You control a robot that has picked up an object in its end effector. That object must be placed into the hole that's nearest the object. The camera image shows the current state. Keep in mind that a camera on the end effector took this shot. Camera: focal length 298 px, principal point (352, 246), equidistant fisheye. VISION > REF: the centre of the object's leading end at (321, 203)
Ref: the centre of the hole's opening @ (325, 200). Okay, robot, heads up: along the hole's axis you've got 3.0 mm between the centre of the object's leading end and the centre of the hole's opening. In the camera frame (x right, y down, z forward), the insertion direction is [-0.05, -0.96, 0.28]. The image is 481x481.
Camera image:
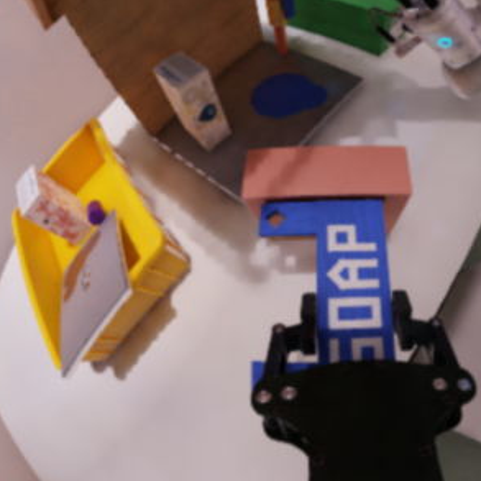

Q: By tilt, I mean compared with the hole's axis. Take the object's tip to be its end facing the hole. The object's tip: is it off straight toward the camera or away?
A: Away, by 7°.
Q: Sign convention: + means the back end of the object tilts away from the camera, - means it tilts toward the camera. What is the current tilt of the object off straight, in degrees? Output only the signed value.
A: -7
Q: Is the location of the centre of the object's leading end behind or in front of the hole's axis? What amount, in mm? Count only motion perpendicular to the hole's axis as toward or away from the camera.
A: Unclear from this view: somewhere between 4 mm in front and 7 mm behind. I'd look again from closer, or from another side.
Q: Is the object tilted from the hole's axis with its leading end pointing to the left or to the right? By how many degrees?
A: right, 1 degree
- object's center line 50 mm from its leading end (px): (321, 273)
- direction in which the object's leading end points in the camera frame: [-0.04, -0.92, 0.39]
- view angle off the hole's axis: 65 degrees
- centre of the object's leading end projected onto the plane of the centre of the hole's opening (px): (321, 199)
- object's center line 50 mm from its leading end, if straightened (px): (322, 275)
